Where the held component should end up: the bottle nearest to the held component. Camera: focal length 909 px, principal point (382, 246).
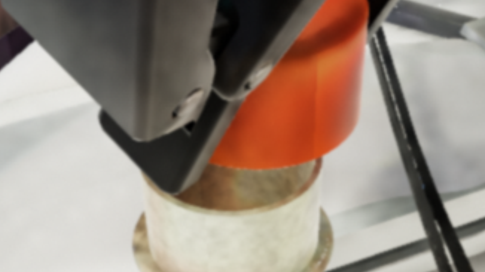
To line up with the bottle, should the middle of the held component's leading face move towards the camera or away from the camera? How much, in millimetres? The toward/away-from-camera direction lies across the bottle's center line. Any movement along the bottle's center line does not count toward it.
5.1 mm towards

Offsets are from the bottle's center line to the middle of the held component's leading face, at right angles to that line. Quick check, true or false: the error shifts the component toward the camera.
False

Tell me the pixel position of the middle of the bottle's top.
(231, 154)

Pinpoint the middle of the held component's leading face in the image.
(257, 104)

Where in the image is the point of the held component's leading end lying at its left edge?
(150, 104)

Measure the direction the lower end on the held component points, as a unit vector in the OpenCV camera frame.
[-0.08, 0.71, 0.70]

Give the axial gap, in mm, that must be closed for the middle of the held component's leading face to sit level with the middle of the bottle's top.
9.1 mm

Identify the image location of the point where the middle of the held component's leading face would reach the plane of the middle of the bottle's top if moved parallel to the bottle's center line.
(257, 139)
